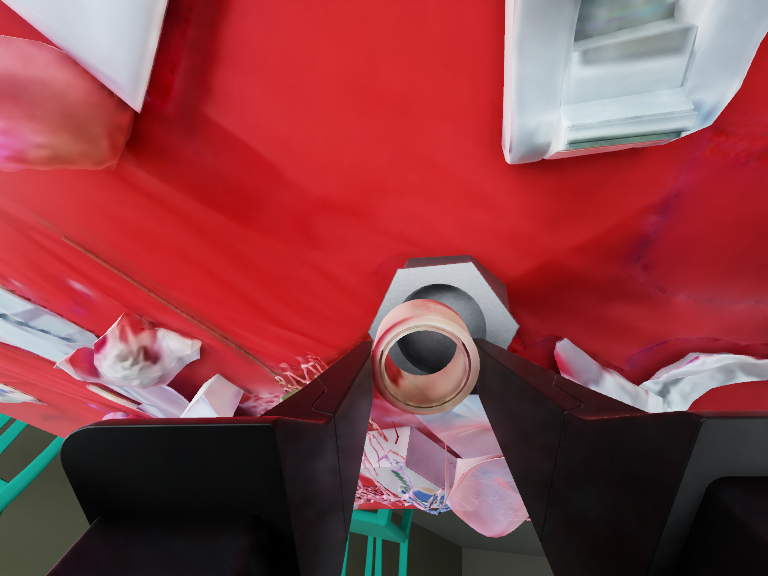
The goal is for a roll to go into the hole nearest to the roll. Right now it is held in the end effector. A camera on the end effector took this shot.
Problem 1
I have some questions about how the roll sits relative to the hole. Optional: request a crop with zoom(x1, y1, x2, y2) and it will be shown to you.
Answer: zoom(320, 210, 550, 440)
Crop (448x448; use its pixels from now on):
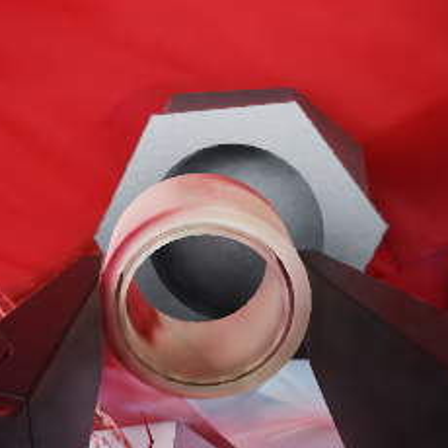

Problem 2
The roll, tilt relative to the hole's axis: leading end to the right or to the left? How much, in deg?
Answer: left, 9°

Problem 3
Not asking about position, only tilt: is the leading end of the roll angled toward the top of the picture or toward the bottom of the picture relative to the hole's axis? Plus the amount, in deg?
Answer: up, 16°

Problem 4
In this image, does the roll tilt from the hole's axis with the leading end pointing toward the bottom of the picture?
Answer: no

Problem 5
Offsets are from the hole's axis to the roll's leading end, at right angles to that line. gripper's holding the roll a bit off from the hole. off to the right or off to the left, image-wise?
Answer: to the left

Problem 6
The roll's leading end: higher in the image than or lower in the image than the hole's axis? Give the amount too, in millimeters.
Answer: lower, 5 mm

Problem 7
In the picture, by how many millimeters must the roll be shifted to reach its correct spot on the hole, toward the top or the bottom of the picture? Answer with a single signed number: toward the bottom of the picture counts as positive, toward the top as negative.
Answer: -5 mm
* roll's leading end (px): [198, 260]
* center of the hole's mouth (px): [231, 232]
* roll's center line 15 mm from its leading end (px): [203, 299]
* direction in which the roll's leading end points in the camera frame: [0.07, -0.27, 0.96]

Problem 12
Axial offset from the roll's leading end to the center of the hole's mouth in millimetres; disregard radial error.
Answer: Unclear from nearly end-on: about 0 to 11 mm. A side view would help.
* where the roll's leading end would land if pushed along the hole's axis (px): [202, 253]
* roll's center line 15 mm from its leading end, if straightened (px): [188, 275]
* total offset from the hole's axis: 8 mm
